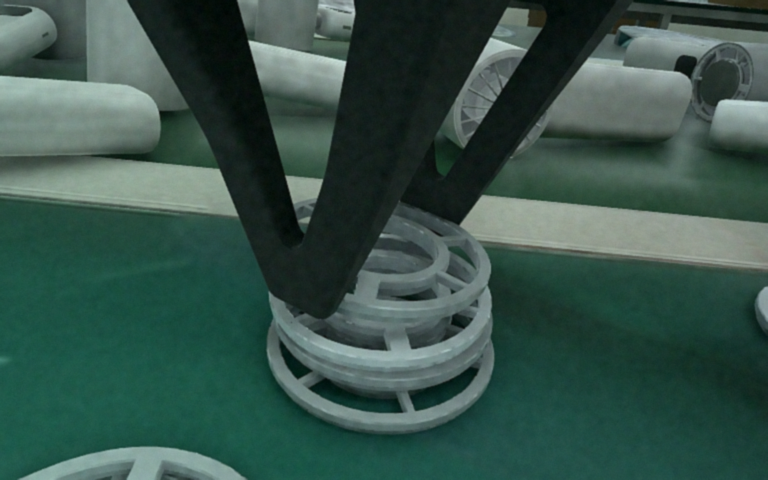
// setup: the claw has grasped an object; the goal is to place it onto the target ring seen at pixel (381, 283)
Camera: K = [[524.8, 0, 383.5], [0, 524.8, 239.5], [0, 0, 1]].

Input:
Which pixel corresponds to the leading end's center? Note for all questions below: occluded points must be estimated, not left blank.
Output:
(376, 258)
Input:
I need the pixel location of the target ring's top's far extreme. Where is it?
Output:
(385, 232)
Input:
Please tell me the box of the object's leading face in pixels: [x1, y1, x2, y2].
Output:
[266, 211, 482, 324]
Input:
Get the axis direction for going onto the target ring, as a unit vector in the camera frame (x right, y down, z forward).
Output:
[-0.08, 0.88, 0.48]
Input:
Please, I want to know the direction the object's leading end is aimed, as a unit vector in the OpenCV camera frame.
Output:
[-0.16, 0.87, 0.46]
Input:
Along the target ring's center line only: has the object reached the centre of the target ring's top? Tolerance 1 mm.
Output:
no
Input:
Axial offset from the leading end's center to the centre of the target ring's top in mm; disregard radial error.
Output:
6.0 mm
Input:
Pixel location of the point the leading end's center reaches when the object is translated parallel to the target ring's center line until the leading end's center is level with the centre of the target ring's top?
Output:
(374, 279)
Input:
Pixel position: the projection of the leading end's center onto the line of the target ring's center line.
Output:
(383, 262)
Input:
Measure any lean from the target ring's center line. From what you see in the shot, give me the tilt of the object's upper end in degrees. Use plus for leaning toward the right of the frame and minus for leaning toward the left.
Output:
5°
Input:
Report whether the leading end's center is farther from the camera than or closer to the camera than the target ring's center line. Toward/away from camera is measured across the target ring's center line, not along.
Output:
farther
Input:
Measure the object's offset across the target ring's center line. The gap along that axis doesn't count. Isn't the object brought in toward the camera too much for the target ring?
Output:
No
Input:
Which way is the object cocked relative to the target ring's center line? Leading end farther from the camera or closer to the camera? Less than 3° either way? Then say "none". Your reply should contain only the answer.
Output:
none
